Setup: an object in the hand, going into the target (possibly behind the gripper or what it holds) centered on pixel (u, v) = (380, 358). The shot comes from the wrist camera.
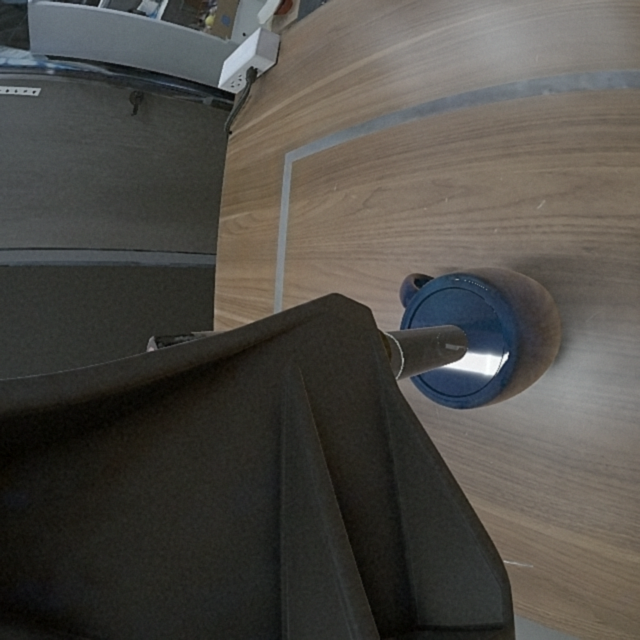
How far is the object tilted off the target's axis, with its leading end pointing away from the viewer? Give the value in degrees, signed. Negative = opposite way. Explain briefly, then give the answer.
If it were straight, the object would be seen about 40° from end-on
It's seen about 40° from end-on
Its tail end leans 40 - 40 = 0°
Final answer: 0
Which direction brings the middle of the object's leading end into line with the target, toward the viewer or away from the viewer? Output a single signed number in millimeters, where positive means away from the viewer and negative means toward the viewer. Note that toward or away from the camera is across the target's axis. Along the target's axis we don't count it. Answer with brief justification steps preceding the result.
Leading end at (370, 352), target at (380, 358)
Gap along the axis ≈ 17.4 mm
Pushed straight in, it lands at (404, 346)
Its miss has a component of 24.9 px toward the viewer
Scale that way ≈ 2.33 px/mm
Offset = 24.9 / 2.33 = 10.7 mm
Final answer: 10.7
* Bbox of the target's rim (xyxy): [361, 333, 401, 383]
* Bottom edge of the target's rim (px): (385, 383)
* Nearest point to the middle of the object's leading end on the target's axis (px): (346, 365)
